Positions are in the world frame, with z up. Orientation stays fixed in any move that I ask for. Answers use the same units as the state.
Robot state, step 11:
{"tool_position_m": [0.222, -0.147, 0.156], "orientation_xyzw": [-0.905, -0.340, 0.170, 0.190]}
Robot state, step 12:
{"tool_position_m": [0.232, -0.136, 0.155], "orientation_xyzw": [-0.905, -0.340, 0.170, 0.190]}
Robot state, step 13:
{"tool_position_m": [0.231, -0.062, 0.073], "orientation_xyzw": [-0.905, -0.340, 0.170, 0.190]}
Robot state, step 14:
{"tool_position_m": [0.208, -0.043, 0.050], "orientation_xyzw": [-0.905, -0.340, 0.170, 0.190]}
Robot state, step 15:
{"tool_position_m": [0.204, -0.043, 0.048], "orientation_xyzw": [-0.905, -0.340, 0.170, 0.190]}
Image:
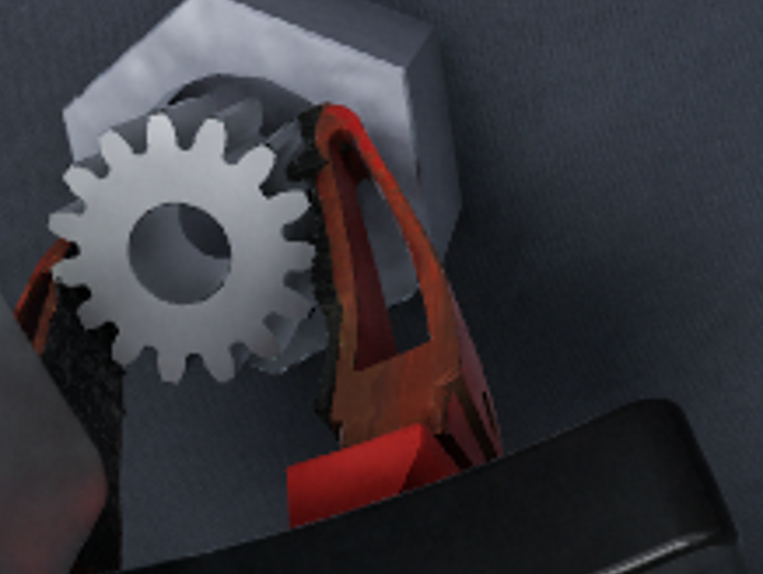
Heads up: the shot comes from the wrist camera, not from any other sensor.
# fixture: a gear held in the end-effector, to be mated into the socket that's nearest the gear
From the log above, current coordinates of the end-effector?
[0.204, -0.043, 0.048]
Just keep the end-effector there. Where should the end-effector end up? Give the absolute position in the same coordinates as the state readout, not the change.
[0.204, -0.043, 0.048]
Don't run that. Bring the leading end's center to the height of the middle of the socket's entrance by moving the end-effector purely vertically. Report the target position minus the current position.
[0.000, 0.000, -0.005]
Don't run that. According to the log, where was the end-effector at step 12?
[0.232, -0.136, 0.155]
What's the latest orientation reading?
[-0.905, -0.340, 0.170, 0.190]
